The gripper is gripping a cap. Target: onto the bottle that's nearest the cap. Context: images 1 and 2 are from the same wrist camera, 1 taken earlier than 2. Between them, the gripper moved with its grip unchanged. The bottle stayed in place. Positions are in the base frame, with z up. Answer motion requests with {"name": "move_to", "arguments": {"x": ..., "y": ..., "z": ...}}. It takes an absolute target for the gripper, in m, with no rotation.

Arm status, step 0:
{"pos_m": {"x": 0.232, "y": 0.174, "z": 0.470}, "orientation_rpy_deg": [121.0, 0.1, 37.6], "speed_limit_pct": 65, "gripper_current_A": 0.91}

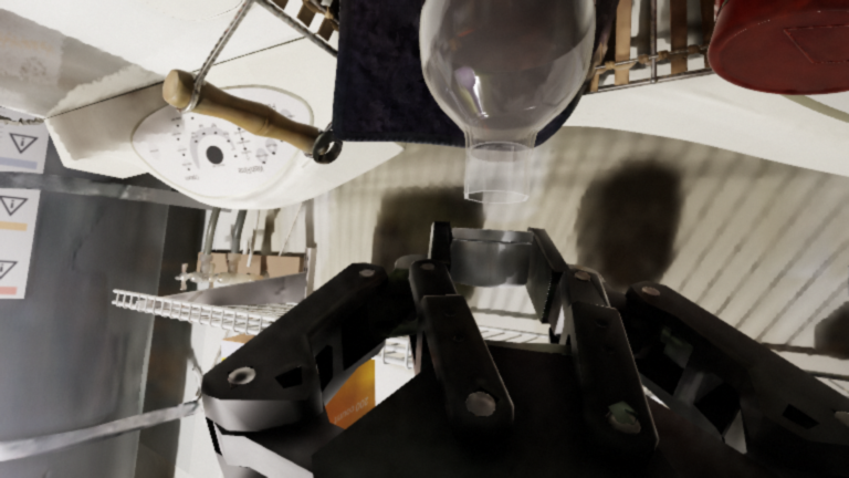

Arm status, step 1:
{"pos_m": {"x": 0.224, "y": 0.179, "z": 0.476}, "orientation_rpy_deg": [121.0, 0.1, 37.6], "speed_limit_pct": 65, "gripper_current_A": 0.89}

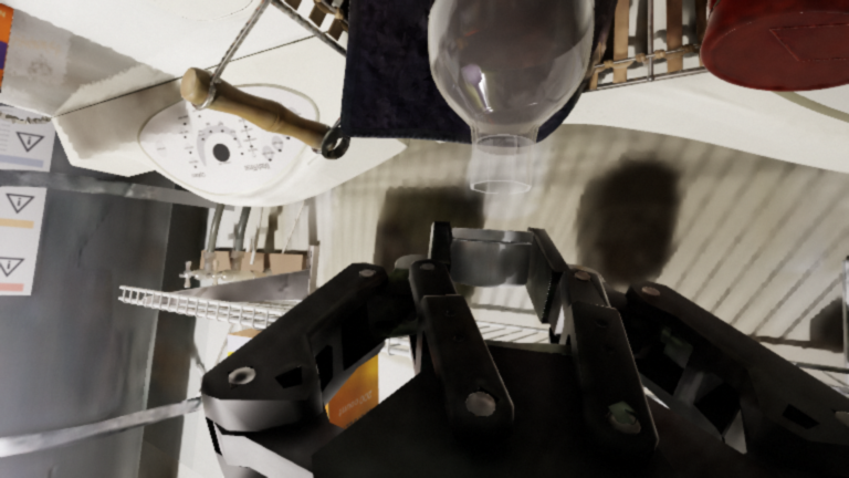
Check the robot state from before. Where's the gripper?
{"x": 0.224, "y": 0.179, "z": 0.476}
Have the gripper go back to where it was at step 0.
{"name": "move_to", "arguments": {"x": 0.232, "y": 0.174, "z": 0.470}}
